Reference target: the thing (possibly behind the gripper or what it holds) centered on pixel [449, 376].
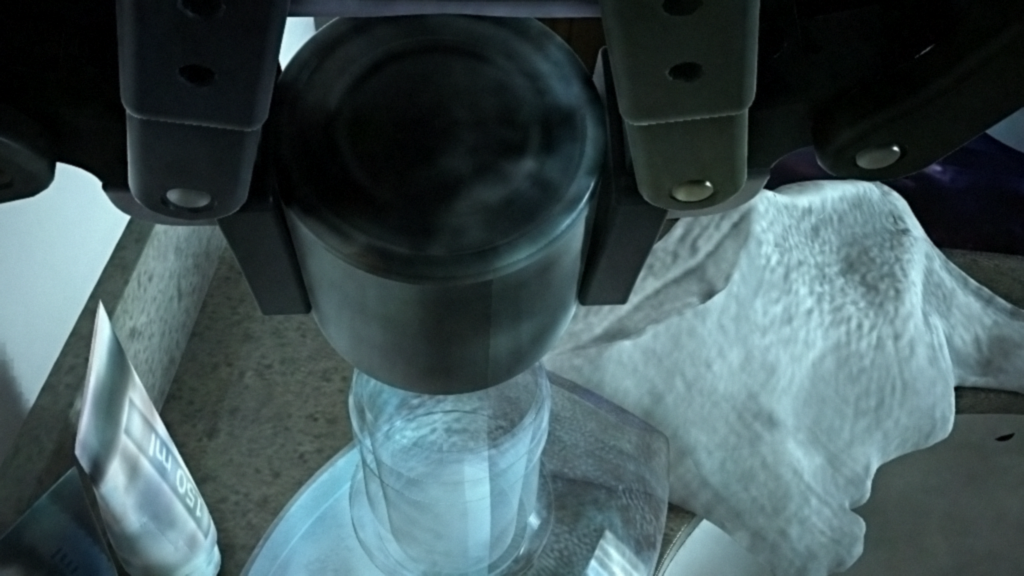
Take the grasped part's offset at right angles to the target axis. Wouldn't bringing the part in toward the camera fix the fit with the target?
No
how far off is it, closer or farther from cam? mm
closer, 0.7 mm
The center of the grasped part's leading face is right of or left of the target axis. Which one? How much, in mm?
left, 0.5 mm
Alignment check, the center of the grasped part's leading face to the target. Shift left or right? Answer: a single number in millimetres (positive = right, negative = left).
+0.5
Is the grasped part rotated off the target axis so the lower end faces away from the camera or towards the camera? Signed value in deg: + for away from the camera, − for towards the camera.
+18
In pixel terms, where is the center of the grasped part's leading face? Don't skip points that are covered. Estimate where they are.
(444,266)
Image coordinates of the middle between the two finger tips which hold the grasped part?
(442,248)
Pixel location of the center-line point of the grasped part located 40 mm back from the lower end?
(439,129)
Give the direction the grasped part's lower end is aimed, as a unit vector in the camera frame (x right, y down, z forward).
[-0.05, 0.39, 0.92]
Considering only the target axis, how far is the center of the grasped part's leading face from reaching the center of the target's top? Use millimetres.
30.0 mm
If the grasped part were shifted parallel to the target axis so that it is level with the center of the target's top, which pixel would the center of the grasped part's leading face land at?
(446,380)
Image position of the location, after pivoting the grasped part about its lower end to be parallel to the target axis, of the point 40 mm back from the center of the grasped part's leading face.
(439,54)
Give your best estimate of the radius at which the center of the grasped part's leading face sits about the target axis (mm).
0.9 mm
